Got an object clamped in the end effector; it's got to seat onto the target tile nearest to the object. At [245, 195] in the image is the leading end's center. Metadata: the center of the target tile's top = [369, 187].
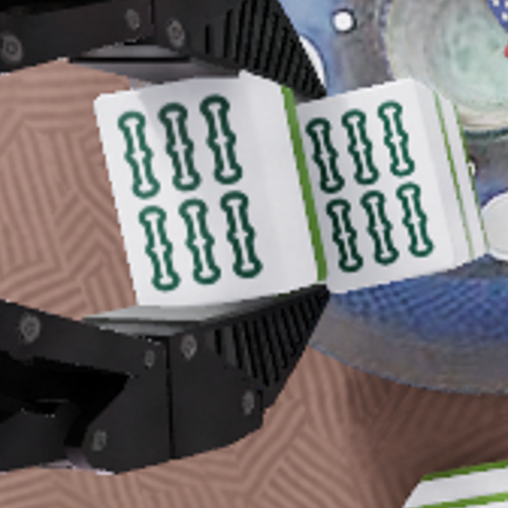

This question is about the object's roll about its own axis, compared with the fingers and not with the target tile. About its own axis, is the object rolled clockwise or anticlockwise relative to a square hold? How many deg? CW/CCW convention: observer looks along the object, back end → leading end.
10° anticlockwise
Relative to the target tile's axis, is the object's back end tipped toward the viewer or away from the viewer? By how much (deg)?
1° toward
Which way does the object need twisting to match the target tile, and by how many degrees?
Counterclockwise, 3°
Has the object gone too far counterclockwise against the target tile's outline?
No
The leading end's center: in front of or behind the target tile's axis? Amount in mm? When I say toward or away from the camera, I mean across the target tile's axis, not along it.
31 mm behind
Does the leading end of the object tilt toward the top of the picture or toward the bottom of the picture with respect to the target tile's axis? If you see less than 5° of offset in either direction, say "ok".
ok
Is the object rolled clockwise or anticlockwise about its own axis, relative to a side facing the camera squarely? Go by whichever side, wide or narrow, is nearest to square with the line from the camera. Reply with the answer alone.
anticlockwise
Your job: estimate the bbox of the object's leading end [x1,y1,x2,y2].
[158, 85, 331, 301]
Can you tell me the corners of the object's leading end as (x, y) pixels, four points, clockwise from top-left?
[158, 110], [293, 85], [331, 279], [199, 301]
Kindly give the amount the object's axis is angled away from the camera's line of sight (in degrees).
27
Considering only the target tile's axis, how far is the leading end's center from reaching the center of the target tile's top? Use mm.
3 mm
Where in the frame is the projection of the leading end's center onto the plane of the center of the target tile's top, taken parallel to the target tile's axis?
[251, 195]
